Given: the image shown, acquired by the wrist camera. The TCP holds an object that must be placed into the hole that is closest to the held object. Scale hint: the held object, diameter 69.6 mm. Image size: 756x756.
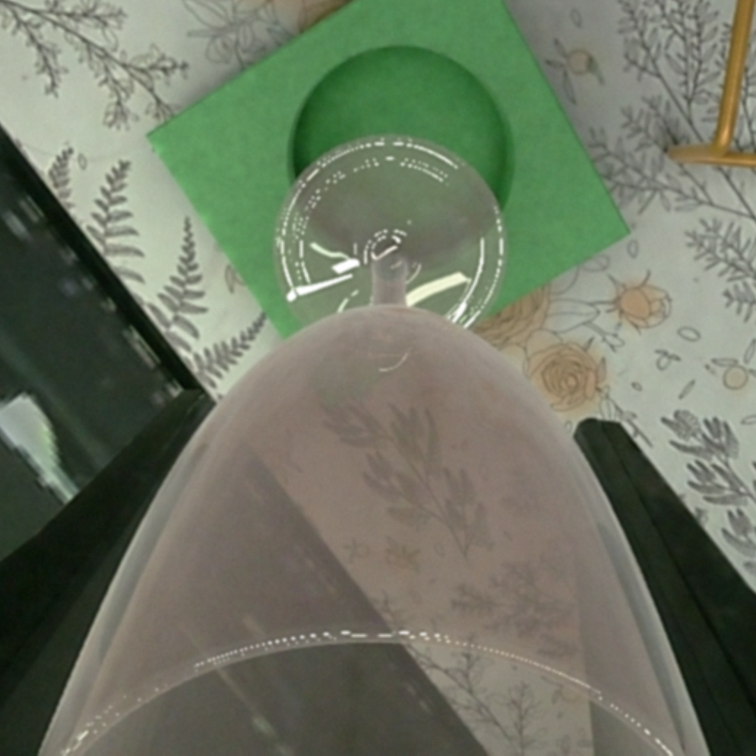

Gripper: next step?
Shift the object 0.36 cm to the right and 2.49 cm toward the top of the picture. Then slide it straight in.
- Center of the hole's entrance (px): (401, 162)
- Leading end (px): (390, 251)
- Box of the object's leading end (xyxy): [274, 134, 506, 361]
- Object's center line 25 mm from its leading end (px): (389, 272)
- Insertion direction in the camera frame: [-0.02, -0.25, 0.97]
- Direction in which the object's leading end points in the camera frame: [0.00, -0.27, 0.96]
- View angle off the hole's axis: 6.2°
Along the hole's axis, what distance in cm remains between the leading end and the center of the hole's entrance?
Hard to tell from nearly end-on: about 0.60 to 3.50 cm. A look from the side would settle it.
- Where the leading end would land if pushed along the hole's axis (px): (389, 241)
